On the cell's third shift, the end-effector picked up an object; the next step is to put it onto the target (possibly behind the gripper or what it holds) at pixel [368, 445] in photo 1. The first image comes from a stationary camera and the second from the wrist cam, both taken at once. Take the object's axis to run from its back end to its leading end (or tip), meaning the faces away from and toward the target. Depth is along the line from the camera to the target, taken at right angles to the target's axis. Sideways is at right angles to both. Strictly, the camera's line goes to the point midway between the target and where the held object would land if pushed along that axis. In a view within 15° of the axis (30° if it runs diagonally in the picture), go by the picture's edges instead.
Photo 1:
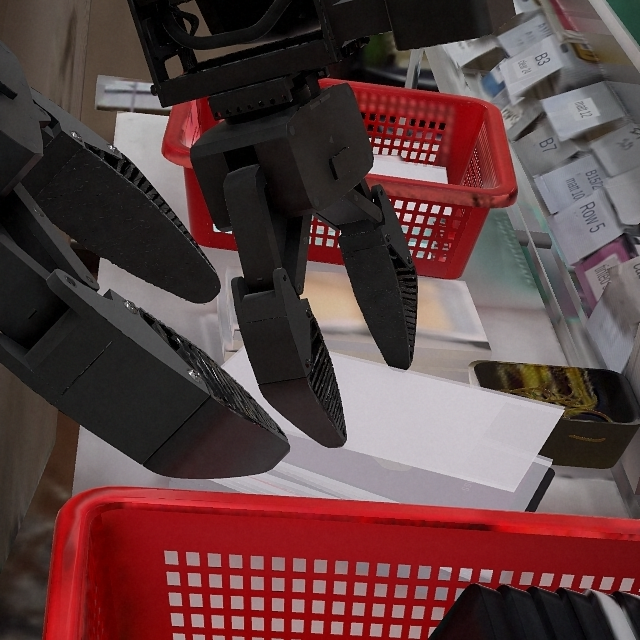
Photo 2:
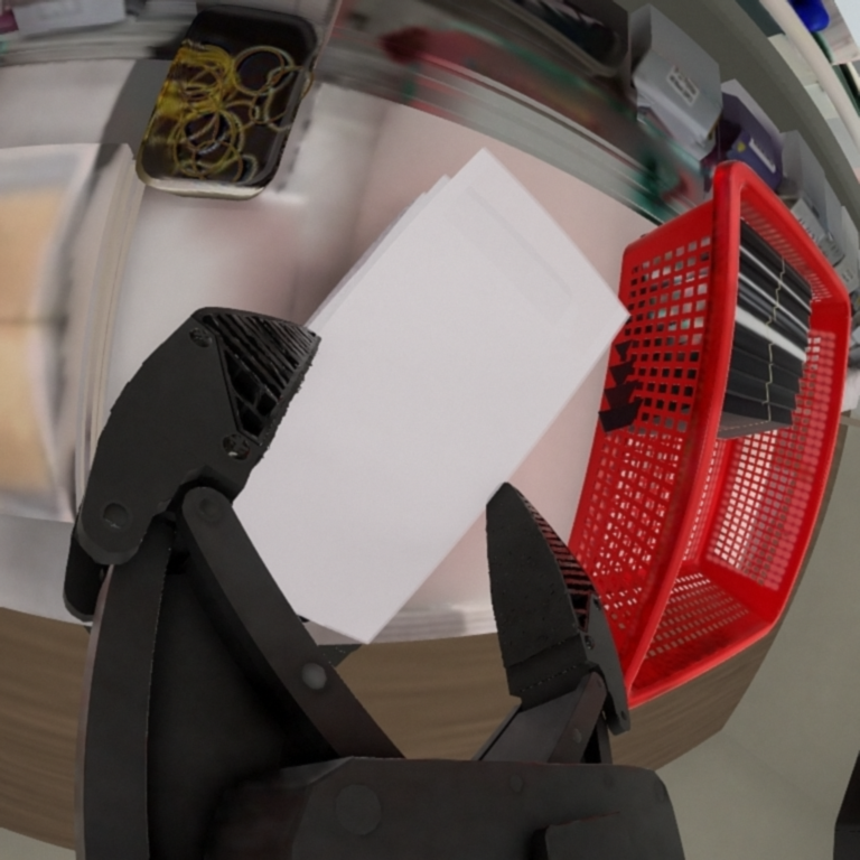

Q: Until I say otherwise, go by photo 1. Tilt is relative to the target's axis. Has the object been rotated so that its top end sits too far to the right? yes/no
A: no

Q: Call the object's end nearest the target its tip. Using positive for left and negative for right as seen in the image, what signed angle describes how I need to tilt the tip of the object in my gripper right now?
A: 6°

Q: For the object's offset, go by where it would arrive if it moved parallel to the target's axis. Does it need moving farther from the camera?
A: No.
